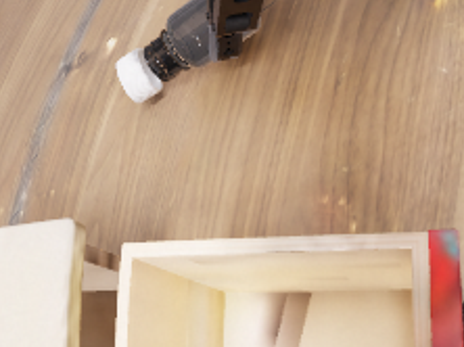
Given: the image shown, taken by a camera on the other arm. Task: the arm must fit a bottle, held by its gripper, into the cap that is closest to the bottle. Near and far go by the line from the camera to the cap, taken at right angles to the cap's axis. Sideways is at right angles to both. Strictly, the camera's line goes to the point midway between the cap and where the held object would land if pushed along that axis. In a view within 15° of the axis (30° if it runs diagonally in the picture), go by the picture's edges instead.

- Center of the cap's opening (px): [149, 69]
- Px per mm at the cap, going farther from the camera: 0.4
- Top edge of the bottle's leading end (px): [144, 46]
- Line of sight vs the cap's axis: 75°
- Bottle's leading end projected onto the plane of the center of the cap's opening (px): [150, 68]
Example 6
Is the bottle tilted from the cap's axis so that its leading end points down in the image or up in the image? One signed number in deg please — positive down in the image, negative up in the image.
7
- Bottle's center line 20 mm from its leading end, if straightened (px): [180, 50]
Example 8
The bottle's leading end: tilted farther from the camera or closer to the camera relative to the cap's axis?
Farther
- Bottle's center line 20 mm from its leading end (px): [177, 48]
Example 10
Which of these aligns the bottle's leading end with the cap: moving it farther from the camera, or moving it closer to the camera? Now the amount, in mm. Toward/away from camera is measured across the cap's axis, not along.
Unclear from this view: probably between 14 mm closer and 10 mm farther. I'd look again from closer, or from another side.
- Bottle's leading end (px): [156, 64]
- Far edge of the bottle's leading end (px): [163, 59]
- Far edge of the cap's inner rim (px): [154, 65]
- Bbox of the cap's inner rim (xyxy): [137, 49, 161, 89]
